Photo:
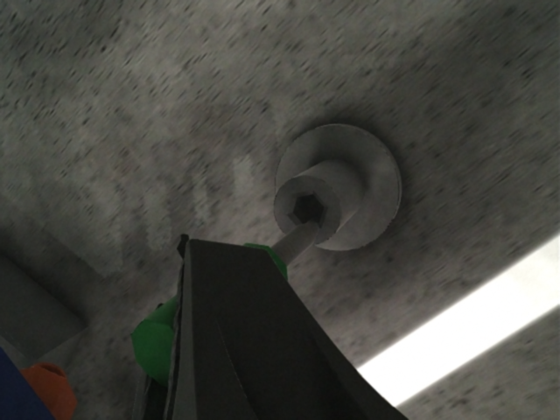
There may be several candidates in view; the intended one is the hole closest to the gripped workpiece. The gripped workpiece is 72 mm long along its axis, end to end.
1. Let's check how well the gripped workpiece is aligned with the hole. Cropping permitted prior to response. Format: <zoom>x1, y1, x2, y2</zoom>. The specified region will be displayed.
<zoom>260, 140, 400, 280</zoom>
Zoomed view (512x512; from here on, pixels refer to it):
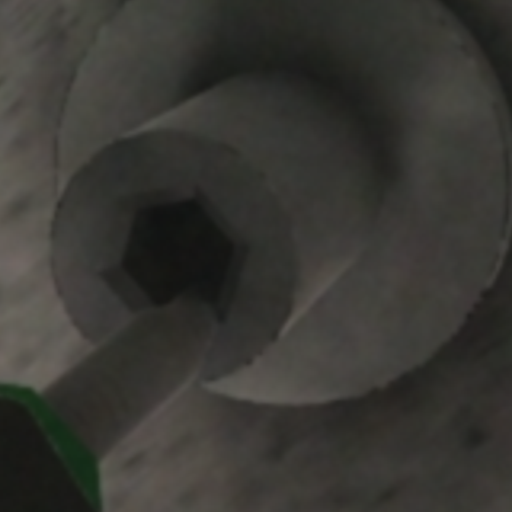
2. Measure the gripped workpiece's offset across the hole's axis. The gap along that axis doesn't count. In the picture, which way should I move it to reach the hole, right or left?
left
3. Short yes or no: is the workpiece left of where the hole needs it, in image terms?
No
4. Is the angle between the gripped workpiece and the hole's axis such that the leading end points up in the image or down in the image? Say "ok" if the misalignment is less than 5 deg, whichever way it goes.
up
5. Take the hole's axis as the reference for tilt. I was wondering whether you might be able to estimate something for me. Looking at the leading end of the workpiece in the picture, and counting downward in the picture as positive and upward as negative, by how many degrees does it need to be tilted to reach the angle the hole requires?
+9°
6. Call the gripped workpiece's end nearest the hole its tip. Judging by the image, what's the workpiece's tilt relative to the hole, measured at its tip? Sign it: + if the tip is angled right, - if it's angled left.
9°
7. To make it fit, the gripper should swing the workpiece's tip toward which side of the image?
Left
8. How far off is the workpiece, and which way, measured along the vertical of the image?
4 mm toward the bottom
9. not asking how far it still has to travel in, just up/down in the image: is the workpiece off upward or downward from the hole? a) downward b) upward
a
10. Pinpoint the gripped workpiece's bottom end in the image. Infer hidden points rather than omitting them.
x=201, y=315
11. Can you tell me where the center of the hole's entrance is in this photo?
x=172, y=259
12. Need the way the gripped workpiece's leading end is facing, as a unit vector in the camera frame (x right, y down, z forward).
[0.48, -0.35, 0.80]
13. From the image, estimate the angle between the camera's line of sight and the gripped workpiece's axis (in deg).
35
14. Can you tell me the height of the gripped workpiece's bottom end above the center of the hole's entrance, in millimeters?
4
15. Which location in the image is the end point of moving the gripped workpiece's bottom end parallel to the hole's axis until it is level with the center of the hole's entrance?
x=215, y=303
